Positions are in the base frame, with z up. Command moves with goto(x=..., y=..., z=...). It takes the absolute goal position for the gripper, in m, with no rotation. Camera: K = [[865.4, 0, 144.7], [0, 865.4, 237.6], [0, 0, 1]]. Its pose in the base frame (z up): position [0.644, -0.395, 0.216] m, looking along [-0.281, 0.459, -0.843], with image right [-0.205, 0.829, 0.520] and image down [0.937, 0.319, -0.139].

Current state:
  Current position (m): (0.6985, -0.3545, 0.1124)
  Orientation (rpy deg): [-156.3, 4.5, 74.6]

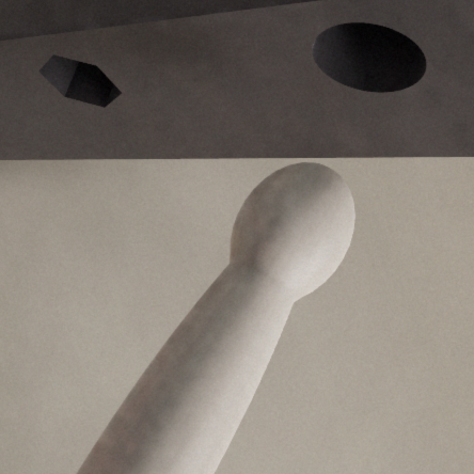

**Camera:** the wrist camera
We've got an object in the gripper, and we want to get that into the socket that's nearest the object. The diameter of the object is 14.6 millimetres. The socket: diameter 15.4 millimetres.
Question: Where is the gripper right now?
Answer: (0.6985, -0.3545, 0.1124)
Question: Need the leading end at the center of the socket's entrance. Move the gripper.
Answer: goto(x=0.6820, y=-0.3530, z=0.1150)
